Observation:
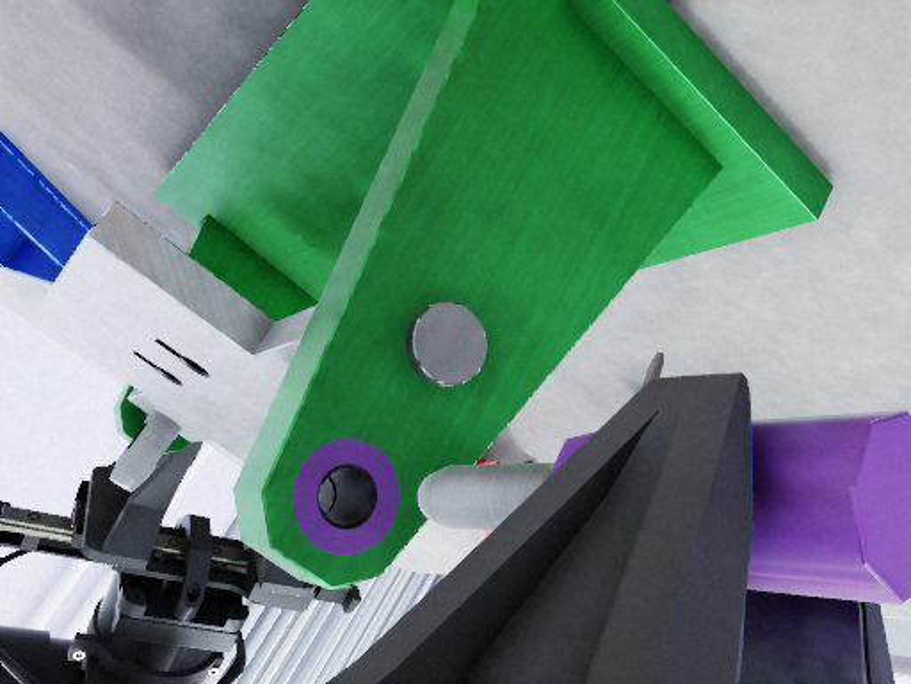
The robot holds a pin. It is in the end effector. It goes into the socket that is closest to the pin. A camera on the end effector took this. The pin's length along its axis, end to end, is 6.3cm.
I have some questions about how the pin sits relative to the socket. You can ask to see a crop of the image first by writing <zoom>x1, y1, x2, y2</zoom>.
<zoom>270, 370, 540, 640</zoom>
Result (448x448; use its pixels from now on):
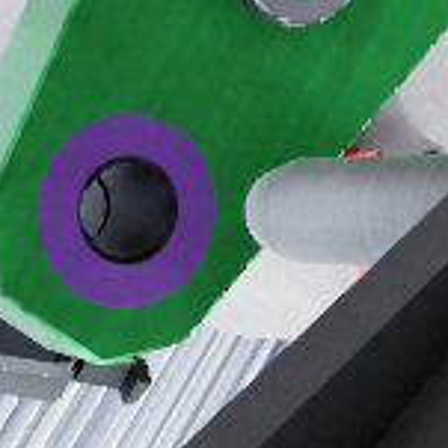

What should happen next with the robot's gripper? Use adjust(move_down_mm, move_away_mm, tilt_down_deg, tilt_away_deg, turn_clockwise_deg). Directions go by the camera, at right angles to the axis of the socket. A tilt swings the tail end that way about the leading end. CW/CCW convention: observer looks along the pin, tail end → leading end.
adjust(0.3, -0.5, 0, -8, 0)
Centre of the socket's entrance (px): [128, 210]
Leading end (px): [274, 210]
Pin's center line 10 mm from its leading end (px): [354, 211]
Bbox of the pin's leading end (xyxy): [239, 167, 308, 253]
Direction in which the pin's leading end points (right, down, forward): [-0.60, 0.12, 0.79]
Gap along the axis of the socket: 29.0 mm
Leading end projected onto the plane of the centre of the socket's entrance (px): [133, 207]
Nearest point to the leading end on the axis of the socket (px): [268, 214]
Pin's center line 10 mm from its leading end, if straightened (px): [337, 211]
